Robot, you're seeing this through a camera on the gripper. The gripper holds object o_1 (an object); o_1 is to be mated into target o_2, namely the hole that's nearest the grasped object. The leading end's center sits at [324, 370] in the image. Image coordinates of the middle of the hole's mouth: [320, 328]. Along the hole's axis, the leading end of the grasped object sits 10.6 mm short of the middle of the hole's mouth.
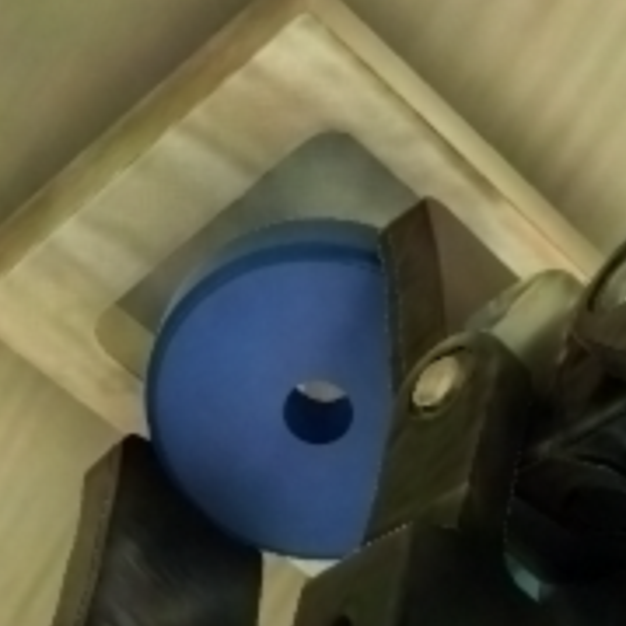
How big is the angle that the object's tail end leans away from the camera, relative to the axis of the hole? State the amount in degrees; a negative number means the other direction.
-10
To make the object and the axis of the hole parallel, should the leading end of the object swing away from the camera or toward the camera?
toward
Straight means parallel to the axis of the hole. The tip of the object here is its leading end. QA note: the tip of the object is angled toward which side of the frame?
Right
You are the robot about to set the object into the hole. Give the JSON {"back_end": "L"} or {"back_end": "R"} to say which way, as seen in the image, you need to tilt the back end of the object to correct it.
{"back_end": "R"}
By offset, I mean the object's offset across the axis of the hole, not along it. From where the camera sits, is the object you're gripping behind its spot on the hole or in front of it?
In front
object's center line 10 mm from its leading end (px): [317, 411]
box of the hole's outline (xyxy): [80, 116, 555, 514]
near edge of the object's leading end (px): [308, 212]
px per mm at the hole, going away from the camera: 7.1
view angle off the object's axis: 26°
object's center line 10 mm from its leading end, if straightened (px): [331, 424]
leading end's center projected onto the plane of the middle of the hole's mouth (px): [318, 317]
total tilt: 13°
